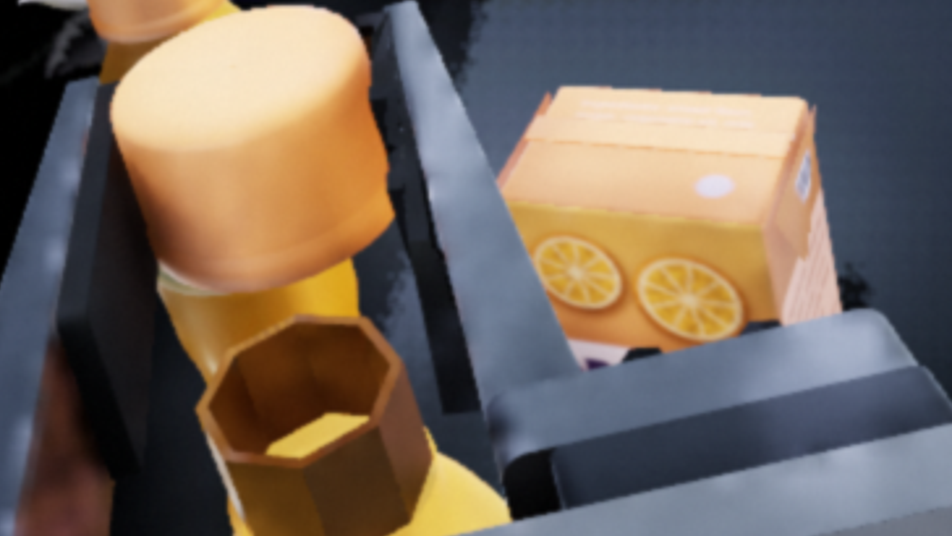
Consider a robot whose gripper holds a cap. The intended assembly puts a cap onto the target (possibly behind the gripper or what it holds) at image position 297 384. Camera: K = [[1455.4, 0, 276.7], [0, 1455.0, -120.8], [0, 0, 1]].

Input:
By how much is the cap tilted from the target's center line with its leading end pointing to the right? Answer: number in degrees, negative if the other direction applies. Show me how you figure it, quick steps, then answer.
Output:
Leading end at x=278, y=205
10 mm back along its center line: x=255, y=134
If it were straight, that would be at x=254, y=135
The difference has a component of 0.7 px to the right
At about 8.7 px/mm, that's 0.7 / 8.7 = 0.1 mm
Its top leans asin(0.1 / 10) = 1° that way, so its leading end points to the left
Final answer: -1

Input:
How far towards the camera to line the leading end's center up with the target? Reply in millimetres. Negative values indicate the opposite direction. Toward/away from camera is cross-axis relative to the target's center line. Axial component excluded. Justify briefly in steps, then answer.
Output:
Leading end at x=278, y=205, target at x=297, y=384
Gap along the axis ≈ 21.3 mm
Pushed straight on, it lands at x=325, y=344
Its miss has a component of 27.7 px further from the camera
Scale that way ≈ 5.53 px/mm
Offset = 27.7 / 5.53 = 5.0 mm
Final answer: +5.0

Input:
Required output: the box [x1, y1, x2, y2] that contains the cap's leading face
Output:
[152, 129, 406, 293]

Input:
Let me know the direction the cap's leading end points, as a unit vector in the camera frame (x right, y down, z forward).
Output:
[0.27, 0.90, 0.35]

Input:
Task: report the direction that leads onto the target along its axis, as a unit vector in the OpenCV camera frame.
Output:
[0.27, 0.89, 0.37]

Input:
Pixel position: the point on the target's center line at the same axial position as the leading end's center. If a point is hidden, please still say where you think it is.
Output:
x=247, y=243
